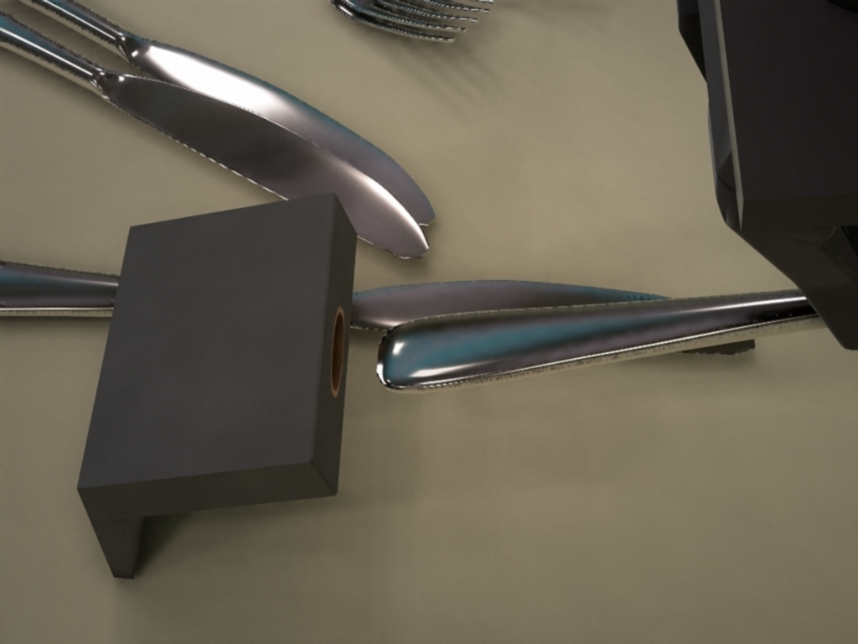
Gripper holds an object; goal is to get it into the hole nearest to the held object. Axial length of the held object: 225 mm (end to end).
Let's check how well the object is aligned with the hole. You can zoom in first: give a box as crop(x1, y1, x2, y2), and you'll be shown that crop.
crop(250, 174, 720, 644)
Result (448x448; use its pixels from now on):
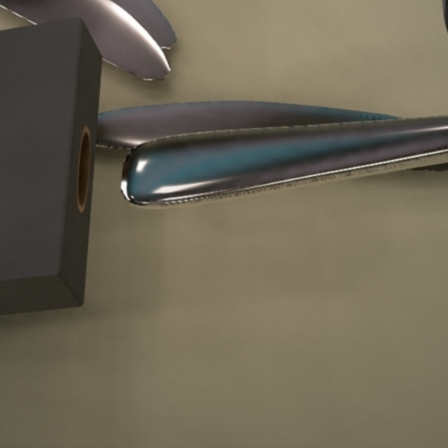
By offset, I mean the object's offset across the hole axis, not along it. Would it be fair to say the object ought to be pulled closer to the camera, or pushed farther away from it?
pulled
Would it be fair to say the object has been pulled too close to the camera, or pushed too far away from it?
pushed
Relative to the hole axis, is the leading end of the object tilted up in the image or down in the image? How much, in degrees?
Up, 1°
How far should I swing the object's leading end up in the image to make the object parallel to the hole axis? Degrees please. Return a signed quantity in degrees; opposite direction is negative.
-1
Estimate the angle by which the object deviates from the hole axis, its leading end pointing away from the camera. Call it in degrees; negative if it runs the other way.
0
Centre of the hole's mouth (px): (83, 168)
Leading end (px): (122, 176)
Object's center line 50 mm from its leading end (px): (347, 150)
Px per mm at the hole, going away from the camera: 1.4
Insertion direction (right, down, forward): [-0.96, 0.13, 0.24]
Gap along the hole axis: 7.6 mm
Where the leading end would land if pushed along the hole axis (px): (90, 181)
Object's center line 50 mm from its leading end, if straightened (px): (347, 146)
